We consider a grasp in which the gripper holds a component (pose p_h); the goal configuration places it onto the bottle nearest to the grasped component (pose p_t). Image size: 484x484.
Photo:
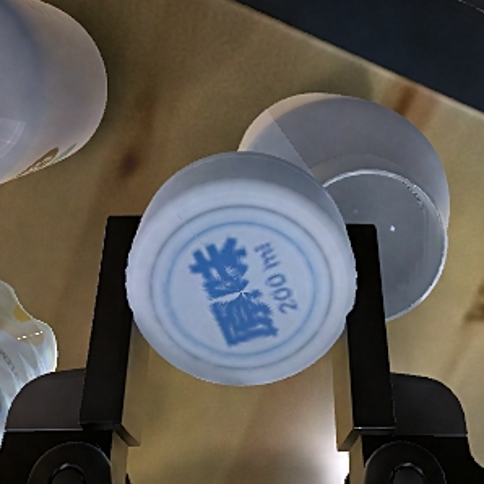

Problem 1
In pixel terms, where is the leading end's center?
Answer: [243, 251]
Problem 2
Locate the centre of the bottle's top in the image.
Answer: [365, 247]
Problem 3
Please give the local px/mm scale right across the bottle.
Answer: 4.9
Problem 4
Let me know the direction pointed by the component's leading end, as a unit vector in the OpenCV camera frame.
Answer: [-0.01, -0.35, 0.94]
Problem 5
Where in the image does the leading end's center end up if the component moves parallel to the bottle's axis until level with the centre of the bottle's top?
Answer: [243, 243]
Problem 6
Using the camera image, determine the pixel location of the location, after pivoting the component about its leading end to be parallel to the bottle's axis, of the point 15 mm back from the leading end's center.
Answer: [241, 273]
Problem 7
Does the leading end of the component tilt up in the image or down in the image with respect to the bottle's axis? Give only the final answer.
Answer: up
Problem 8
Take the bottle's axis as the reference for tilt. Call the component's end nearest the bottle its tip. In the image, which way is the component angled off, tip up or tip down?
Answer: Tip up
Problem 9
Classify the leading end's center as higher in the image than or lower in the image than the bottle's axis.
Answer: higher
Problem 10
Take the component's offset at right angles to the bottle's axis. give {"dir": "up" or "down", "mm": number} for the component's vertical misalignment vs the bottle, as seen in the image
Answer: {"dir": "up", "mm": 0.9}
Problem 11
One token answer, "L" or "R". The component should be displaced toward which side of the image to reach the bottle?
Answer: R
